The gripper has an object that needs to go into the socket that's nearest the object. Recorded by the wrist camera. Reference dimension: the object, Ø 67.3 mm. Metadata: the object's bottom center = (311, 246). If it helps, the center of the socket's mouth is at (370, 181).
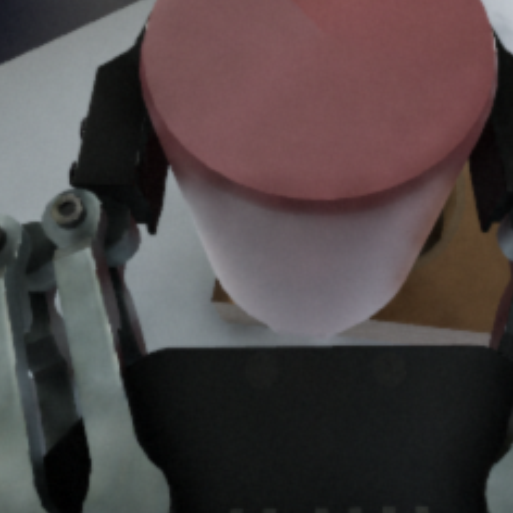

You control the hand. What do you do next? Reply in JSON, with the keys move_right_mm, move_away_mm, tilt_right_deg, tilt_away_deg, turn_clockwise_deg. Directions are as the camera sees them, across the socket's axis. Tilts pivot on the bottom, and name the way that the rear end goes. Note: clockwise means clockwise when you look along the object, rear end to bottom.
{"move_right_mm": 19.1, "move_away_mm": 31.8, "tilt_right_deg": -1, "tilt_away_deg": 0, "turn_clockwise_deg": 0}
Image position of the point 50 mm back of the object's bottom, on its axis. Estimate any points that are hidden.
(313, 194)
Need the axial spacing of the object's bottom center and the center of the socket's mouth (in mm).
13.6 mm
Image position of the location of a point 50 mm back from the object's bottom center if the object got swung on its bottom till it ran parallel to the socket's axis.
(311, 194)
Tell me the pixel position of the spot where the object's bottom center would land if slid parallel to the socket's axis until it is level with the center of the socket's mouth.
(311, 257)
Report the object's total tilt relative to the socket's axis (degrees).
1 deg
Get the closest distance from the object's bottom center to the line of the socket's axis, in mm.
37.1 mm
